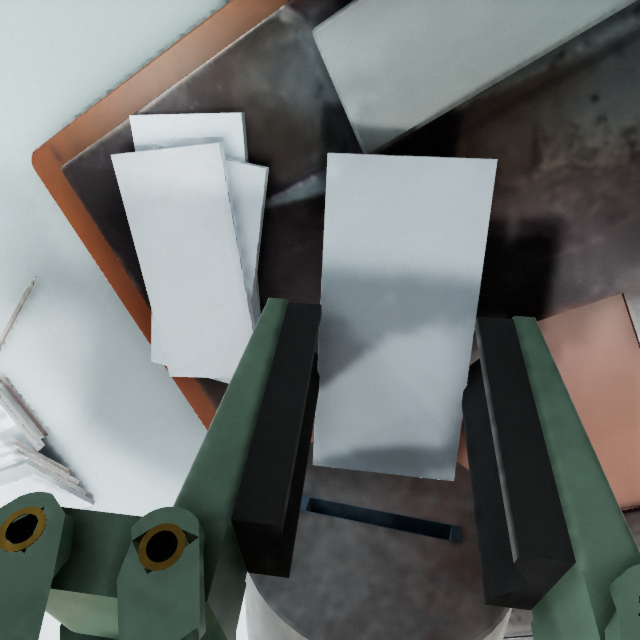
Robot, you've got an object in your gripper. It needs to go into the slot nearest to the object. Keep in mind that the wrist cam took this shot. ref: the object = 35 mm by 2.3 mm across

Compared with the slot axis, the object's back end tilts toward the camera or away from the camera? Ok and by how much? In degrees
10° away
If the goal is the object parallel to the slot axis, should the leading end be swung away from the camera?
yes
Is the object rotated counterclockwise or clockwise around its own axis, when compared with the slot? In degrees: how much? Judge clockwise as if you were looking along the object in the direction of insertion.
6° counterclockwise
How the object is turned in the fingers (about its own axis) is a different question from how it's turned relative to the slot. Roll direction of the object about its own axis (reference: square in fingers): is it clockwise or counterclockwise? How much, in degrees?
1° clockwise
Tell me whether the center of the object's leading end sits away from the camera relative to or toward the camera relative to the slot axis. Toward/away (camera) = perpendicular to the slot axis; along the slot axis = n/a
away
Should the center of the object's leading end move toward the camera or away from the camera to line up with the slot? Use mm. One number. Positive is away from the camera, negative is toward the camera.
-2.3
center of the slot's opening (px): (377, 518)
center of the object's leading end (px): (382, 470)
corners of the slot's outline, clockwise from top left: (309, 497), (451, 525), (451, 540), (305, 510)
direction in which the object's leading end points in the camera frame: [-0.05, 0.97, 0.26]
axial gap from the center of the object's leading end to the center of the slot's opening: 13.7 mm
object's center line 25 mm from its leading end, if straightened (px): (390, 386)
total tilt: 10°
